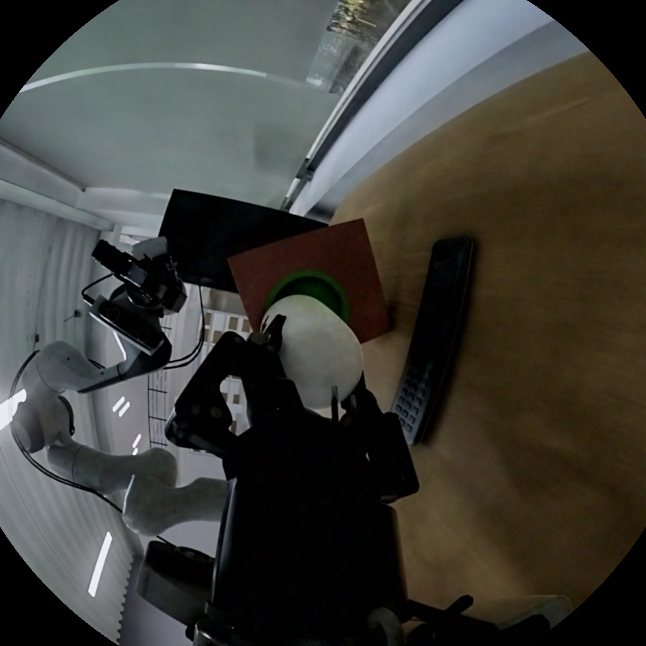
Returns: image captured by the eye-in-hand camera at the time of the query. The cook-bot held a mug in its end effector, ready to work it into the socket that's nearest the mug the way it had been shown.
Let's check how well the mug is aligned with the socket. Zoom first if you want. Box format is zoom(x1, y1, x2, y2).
zoom(210, 260, 370, 420)
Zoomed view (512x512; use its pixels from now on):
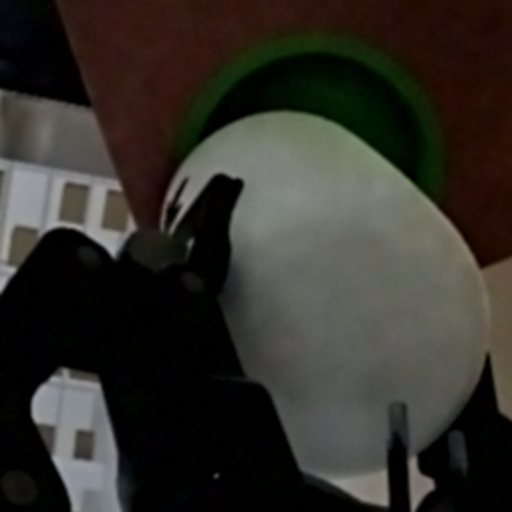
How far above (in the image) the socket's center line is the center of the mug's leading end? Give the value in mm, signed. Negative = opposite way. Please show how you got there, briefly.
Leading end at (280,228), socket at (314,173)
Gap along the axis ≈ 4.0 mm
Pushed straight in, it lands at (277,224)
Its miss has a component of 48.9 px down in the image
Scale that way ≈ 3.22 px/mm
Offset = 48.9 / 3.22 = 15.2 mm
Answer: -15.2
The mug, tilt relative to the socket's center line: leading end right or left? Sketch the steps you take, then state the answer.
Leading end at (280,228)
50 mm back along its center line: (309,285)
If it were straight, that would be at (316,277)
The difference has a component of 7.2 px left
At about 4.02 px/mm, that's 7.2 / 4.02 = 1.8 mm
Its rear end leans asin(1.8 / 50) = 2° that way, so its leading end points right
Answer: Right
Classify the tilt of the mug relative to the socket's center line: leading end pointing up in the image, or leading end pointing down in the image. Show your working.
Leading end at (280,228)
50 mm back along its center line: (309,285)
If it were straight, that would be at (316,277)
The difference has a component of 8.1 px down in the image
At about 3.9 px/mm, that's 8.1 / 3.9 = 2.1 mm
Its rear end leans asin(2.1 / 50) = 2° that way, so its leading end points up in the image
Answer: Up
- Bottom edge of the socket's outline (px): (316,288)
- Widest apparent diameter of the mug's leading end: 234 px
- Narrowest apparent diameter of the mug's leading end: 221 px
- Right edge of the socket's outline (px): (428,168)
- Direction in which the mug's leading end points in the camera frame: [-0.23, -0.25, 0.94]
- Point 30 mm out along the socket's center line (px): (338,193)
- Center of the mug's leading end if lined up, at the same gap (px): (317,176)
